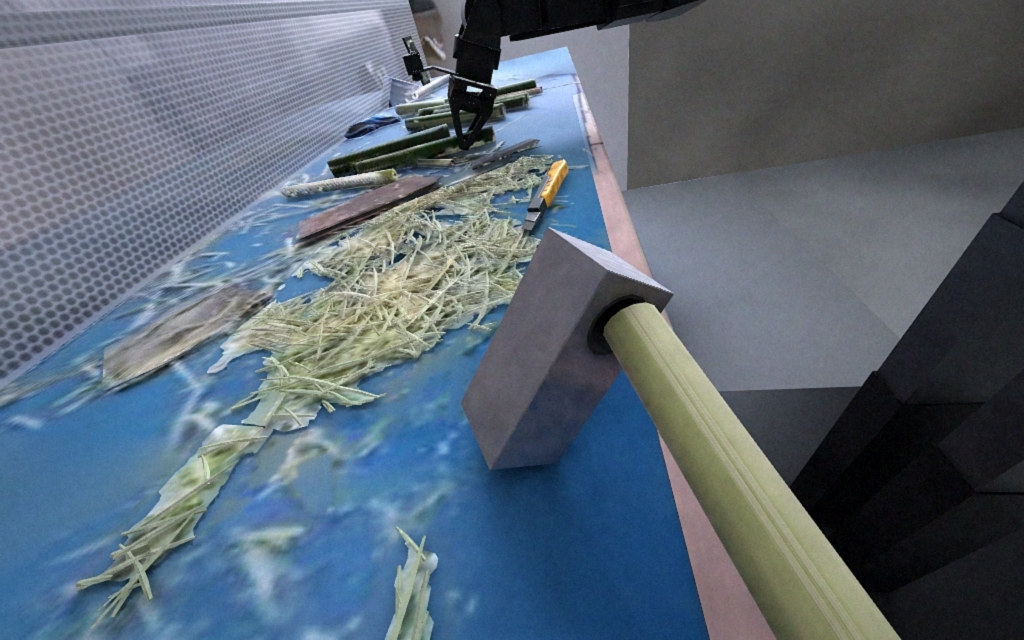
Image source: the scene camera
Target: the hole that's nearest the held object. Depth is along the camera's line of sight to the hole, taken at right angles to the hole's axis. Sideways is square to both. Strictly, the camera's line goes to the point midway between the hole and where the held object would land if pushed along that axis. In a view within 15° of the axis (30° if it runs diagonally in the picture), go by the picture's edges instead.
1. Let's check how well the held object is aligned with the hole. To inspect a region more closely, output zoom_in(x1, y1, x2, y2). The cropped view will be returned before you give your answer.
zoom_in(510, 230, 860, 580)
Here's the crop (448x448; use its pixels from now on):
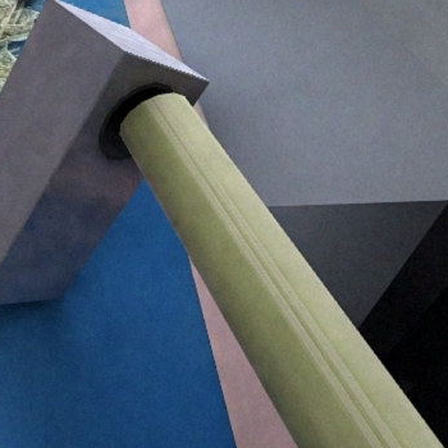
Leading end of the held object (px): [153, 119]
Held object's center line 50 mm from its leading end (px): [258, 281]
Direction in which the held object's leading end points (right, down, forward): [-0.27, -0.73, 0.64]
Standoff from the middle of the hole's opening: 3 mm
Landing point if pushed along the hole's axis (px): [146, 113]
